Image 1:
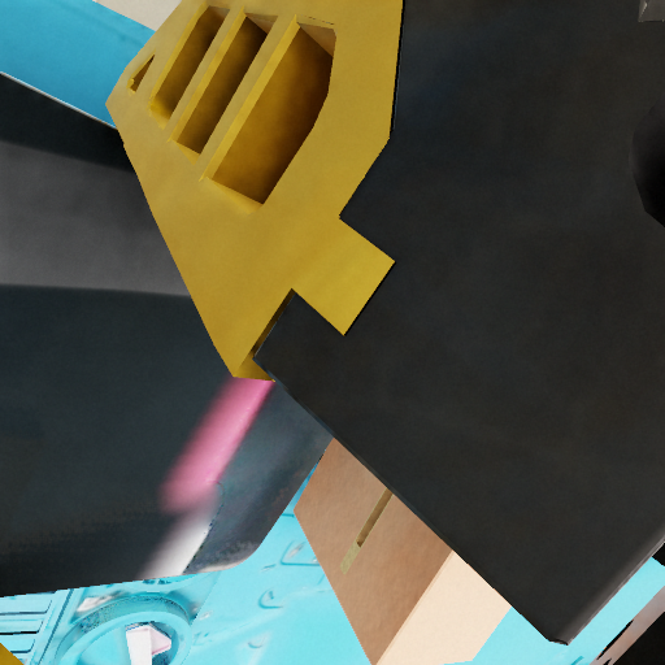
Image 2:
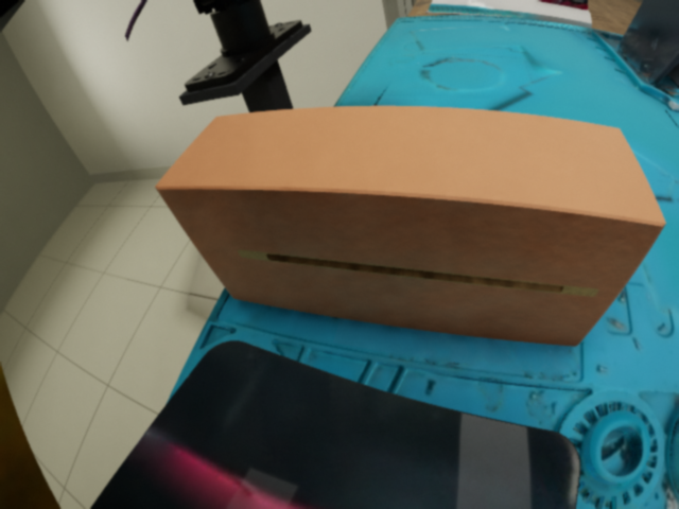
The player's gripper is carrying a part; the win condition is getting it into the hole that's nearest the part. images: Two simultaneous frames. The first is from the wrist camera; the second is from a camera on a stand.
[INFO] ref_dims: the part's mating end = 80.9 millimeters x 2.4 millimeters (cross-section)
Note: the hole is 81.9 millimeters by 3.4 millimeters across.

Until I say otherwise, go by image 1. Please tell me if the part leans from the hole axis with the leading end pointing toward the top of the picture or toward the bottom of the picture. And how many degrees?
up, 1°

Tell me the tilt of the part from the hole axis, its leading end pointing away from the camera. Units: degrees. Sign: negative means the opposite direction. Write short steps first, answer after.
If it were straight, the part would be seen about 54° from end-on
It's seen about 40° from end-on
Its tail end leans 54 - 40 = 14° nearer to the camera, so its leading end points further from the camera
So: 14

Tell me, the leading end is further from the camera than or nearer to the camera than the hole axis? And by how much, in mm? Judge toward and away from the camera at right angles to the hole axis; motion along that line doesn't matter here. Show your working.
Image 1: leading end at [333, 435], hole at [427, 428]
Image 2: leading end at [386, 391], hole at [408, 272]
Let g be the gap along the axis, d the offset away from image 1's camera, and s the offset downward in image 1
s ≈ 5.1 mm
In image 1 it looks 20.4 mm out along the axis: 0.72 g + 0.7 d - 0.02 s = 20.4
In image 2 it looks 0.9 mm across the axis (right is positive): 0.63 d + 0.77 s = 0.9
Solving: g = 33.1 mm, d = -4.8 mm
So: nearer, 4.8 mm

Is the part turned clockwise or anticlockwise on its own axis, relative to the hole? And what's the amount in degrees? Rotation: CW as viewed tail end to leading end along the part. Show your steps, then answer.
Across its leading end, its midline runs from [251, 555] to [425, 297]
Matched to the hole, that would run from [253, 557] to [423, 296]
So it's rolled about 1° clockwise
So: clockwise, 1°

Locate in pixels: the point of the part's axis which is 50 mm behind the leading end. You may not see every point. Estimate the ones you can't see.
[137, 414]

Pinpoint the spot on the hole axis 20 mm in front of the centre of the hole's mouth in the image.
[368, 418]

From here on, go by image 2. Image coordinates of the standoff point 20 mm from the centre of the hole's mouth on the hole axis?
[393, 343]

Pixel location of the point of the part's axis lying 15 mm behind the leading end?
[357, 459]

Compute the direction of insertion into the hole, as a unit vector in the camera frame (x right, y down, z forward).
[0.27, -0.77, 0.57]

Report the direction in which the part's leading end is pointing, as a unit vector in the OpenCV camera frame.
[0.40, -0.61, 0.69]

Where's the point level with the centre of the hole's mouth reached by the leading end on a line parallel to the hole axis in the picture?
[414, 257]

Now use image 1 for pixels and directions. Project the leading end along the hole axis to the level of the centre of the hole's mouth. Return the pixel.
[438, 450]

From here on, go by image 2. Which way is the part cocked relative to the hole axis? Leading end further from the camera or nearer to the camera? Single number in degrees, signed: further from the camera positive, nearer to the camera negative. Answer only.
12

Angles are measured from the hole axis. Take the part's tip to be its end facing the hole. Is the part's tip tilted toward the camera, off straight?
No.
